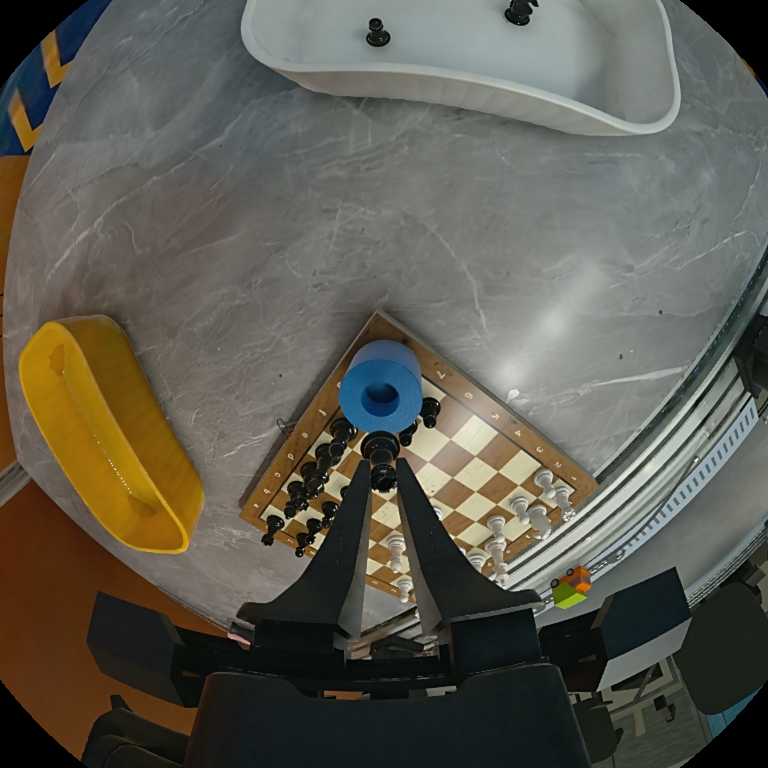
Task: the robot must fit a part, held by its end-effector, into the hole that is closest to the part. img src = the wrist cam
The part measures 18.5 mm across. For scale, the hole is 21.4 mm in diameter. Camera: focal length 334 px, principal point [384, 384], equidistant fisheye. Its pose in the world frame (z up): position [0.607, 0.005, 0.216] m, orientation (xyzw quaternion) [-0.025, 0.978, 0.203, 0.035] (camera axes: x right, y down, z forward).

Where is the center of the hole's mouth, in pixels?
[380, 399]
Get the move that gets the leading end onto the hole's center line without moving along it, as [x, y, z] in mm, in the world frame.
[3.3, -6.5, 0.0]
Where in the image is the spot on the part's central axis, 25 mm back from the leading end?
[383, 478]
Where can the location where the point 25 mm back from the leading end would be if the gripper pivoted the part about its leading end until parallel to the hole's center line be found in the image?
[374, 480]
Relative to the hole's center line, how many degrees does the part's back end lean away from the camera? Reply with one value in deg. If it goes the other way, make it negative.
-4
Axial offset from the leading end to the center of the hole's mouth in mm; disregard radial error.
36 mm
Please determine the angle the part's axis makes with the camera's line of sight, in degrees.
32°
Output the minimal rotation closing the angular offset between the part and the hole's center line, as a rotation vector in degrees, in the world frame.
[-3, 8, 0]
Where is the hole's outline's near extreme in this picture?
[383, 382]
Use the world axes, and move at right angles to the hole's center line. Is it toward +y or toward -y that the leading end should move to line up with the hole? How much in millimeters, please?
-y, 7 mm
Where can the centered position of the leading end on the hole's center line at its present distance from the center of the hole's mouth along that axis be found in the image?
[373, 434]
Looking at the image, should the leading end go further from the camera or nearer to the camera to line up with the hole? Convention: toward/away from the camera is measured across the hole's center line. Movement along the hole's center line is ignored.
Nearer
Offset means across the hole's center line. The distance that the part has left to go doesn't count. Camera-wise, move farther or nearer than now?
Nearer
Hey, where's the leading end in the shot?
[380, 446]
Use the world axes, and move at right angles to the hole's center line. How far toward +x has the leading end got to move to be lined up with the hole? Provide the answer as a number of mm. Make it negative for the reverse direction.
3
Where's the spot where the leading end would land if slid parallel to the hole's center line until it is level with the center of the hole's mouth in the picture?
[385, 410]
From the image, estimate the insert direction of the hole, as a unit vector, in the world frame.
[0.00, 0.00, -1.00]
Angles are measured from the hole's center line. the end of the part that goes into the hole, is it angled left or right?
left
